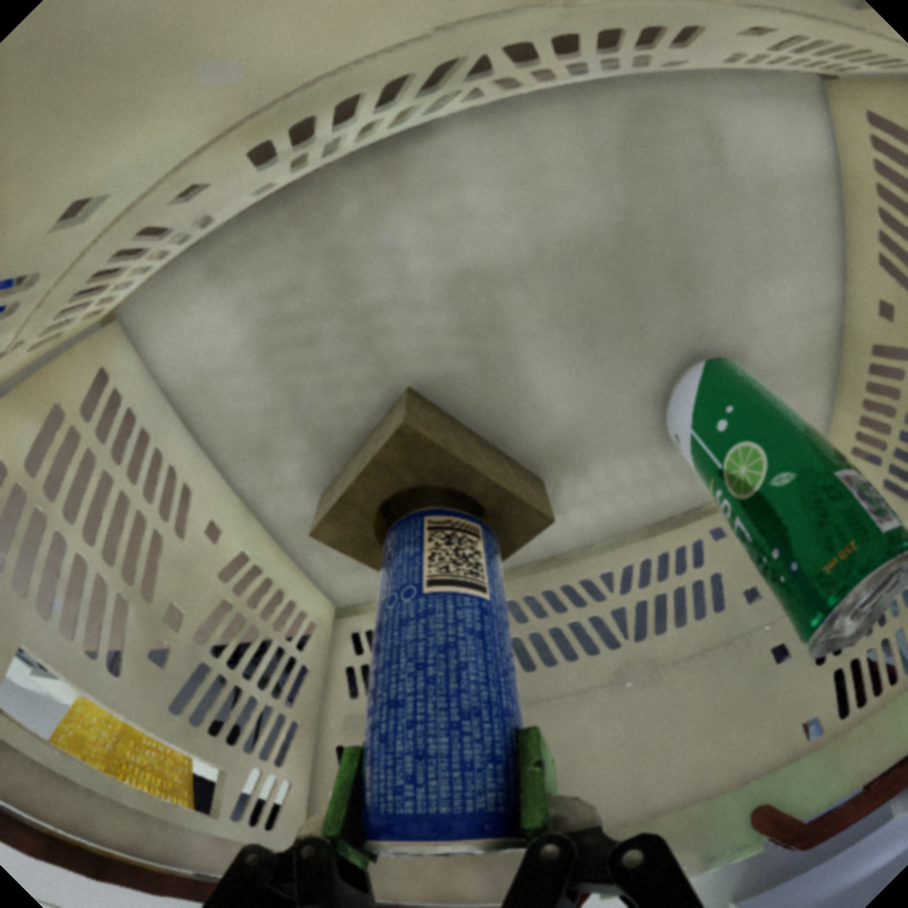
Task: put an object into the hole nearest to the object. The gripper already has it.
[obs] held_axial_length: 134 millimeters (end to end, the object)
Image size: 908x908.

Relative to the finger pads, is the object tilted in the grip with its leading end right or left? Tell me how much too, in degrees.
0 degrees
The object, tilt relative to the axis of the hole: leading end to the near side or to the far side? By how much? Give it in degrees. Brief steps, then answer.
If it were straight, the object would be seen about 47° from end-on
It's seen about 47° from end-on
Its rear end leans 47 - 47 = 0°
=> 0 degrees
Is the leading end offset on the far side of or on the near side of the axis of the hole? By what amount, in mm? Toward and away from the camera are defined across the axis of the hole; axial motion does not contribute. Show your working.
Leading end at (441, 543), hole at (432, 530)
Gap along the axis ≈ 0.6 mm
Pushed straight in, it lands at (441, 542)
Its miss has a component of 12.2 px to the far side
Scale that way ≈ 1.49 px/mm
Offset = 12.2 / 1.49 = 8.2 mm
=> far side, 8.2 mm
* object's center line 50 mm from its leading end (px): (442, 635)
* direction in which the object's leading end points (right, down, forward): [-0.03, -0.57, 0.82]
